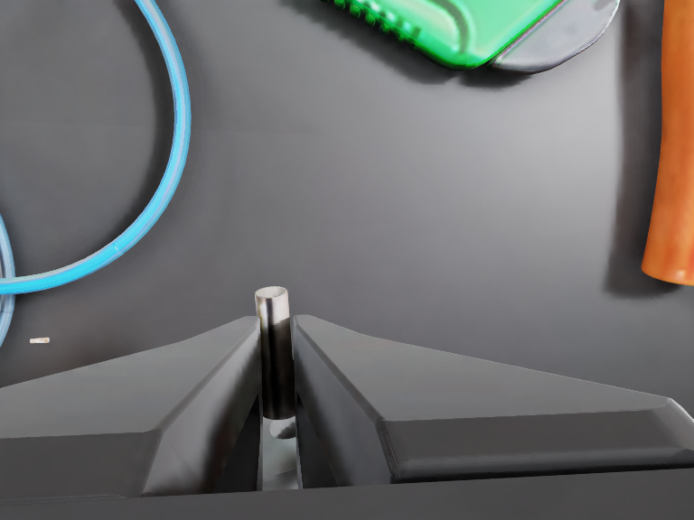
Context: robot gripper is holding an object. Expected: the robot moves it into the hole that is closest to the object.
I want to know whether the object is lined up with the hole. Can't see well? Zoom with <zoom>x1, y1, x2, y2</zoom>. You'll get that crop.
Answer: <zoom>110, 170, 460, 520</zoom>
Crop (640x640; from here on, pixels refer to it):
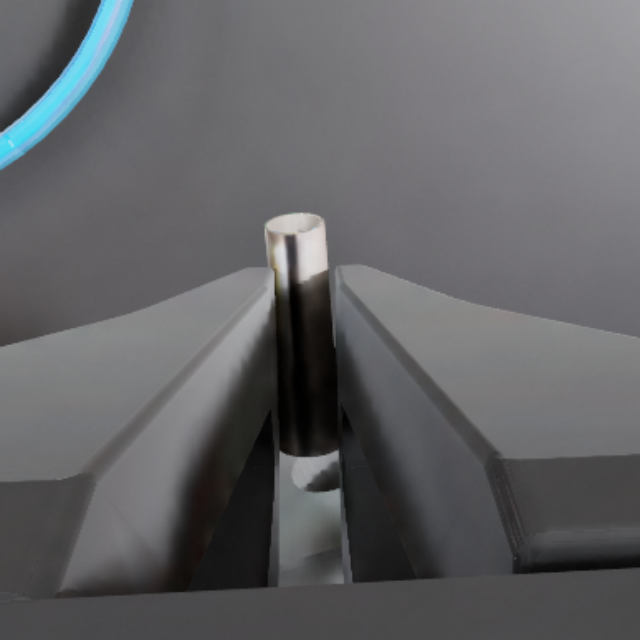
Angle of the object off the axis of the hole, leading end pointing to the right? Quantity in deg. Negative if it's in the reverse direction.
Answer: -15.7
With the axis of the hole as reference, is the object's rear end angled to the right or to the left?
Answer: right
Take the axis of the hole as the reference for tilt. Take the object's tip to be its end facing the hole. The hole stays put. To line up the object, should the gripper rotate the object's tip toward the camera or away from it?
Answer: Rotate the tip 1.8° away from the camera.
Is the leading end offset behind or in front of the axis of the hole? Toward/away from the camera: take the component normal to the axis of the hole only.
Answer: in front
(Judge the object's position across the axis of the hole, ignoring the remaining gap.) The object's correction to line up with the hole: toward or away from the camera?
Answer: Away
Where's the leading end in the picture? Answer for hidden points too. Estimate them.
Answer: (312, 437)
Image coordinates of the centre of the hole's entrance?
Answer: (335, 460)
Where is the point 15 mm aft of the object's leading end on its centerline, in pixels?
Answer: (299, 284)
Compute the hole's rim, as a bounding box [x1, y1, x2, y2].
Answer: [291, 430, 378, 492]
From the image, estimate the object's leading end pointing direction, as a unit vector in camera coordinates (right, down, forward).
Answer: [0.04, 0.95, 0.32]
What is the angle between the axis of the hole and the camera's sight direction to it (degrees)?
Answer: 55.6
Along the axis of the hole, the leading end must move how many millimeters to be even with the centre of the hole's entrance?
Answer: 7.7 mm
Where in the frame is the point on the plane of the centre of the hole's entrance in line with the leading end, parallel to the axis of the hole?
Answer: (339, 501)
